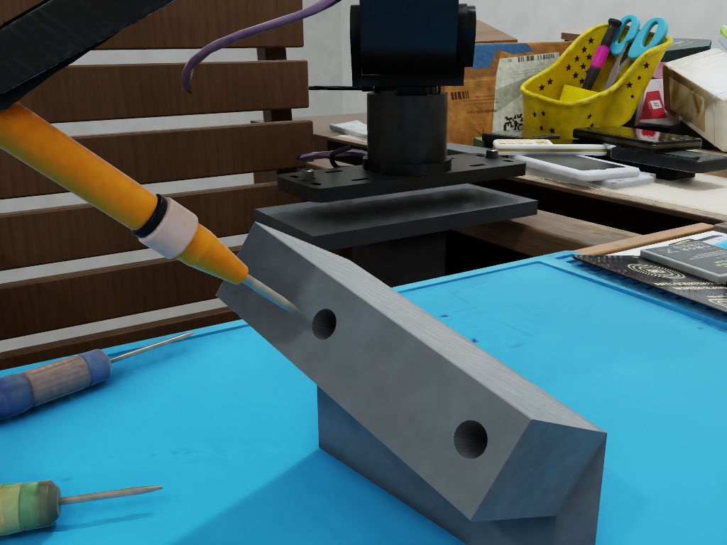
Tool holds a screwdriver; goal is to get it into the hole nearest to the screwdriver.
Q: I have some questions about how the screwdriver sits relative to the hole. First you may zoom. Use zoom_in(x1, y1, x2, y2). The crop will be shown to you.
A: zoom_in(190, 210, 370, 390)
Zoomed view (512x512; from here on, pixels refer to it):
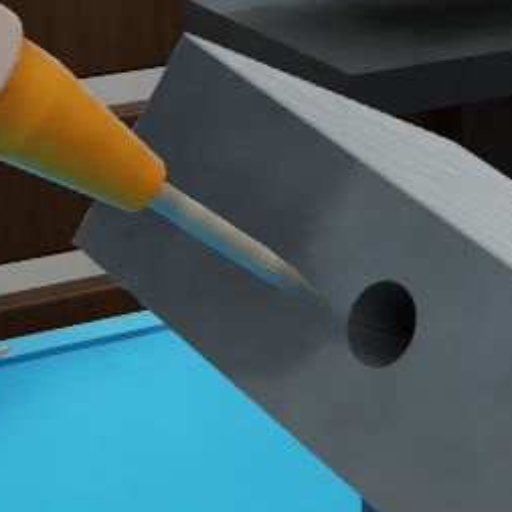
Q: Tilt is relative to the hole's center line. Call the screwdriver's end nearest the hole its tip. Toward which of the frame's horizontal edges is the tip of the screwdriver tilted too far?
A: Toward the bottom edge
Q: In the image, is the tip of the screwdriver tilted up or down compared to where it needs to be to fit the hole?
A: down
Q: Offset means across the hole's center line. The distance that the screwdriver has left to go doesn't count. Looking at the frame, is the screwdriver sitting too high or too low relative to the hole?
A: Too high
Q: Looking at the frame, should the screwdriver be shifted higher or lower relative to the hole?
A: Lower
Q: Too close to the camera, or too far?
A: Too far.
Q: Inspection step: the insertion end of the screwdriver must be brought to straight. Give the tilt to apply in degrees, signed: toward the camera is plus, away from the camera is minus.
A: -12°
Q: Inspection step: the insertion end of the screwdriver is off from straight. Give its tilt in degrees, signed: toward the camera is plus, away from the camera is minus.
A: 12°
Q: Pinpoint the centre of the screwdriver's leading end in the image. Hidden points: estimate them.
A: [315, 296]
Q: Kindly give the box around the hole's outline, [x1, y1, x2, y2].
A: [347, 280, 416, 368]
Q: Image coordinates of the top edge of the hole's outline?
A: [393, 281]
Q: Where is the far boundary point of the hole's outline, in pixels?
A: [349, 314]
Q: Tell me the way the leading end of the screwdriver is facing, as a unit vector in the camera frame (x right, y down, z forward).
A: [0.65, 0.49, 0.58]
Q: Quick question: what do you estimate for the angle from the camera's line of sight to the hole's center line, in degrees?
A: 41°
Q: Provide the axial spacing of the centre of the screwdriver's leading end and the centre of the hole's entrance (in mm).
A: 6.8 mm
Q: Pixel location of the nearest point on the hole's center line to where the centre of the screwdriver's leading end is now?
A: [327, 308]
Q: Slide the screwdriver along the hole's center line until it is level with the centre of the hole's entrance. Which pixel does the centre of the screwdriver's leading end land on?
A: [369, 311]
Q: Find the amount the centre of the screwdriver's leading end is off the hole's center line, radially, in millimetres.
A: 1.7 mm
